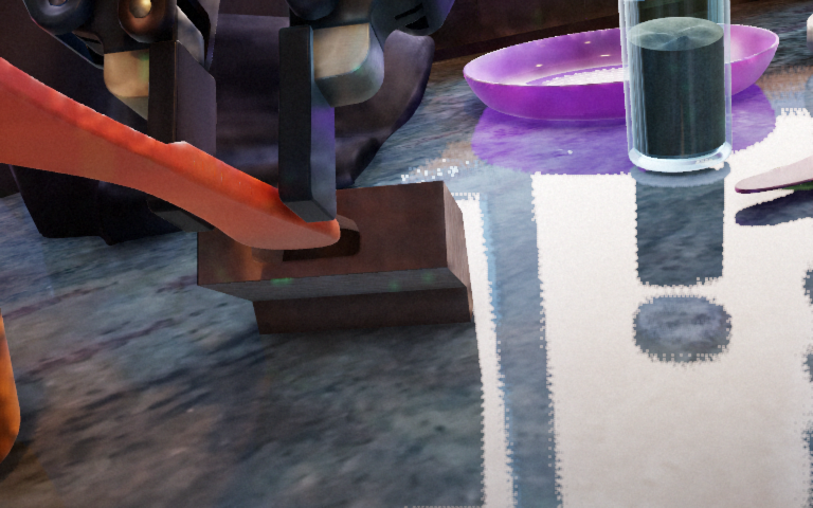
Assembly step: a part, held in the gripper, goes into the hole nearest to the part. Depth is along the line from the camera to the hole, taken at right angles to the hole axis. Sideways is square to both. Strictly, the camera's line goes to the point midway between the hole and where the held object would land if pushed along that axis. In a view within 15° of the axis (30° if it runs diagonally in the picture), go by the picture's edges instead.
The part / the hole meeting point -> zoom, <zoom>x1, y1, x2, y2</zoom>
<zoom>100, 70, 440, 410</zoom>
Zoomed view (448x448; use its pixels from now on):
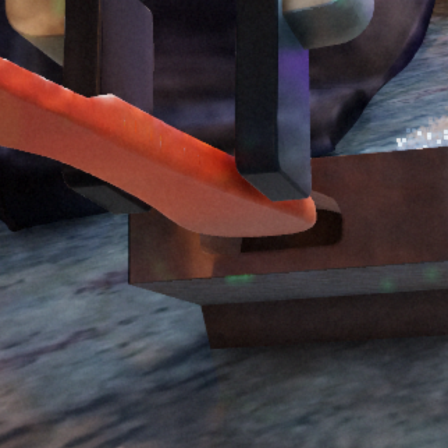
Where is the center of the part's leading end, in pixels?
(272, 216)
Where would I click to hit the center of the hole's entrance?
(270, 217)
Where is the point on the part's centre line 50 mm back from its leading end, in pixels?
(177, 172)
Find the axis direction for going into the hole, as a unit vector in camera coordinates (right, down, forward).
[0.19, 0.16, 0.97]
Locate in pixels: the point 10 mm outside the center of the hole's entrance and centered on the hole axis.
(253, 207)
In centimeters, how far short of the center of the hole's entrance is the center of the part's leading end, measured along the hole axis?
0.1 cm
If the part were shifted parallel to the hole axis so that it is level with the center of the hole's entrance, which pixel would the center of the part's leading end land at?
(273, 217)
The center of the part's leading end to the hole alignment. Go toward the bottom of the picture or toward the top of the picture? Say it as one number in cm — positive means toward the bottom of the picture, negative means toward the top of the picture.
0.0
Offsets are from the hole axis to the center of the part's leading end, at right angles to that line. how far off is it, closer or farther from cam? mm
closer, 1 mm
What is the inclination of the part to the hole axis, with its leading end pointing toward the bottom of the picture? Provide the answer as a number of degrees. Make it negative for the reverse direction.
-2
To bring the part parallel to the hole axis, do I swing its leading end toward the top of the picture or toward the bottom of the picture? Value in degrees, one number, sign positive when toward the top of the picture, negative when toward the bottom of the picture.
-2
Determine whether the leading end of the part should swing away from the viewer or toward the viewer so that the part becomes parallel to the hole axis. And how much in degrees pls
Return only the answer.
toward, 2°
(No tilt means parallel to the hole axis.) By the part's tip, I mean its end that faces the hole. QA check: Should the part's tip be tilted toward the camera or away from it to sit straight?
The tip should be tilted 2° toward the camera.
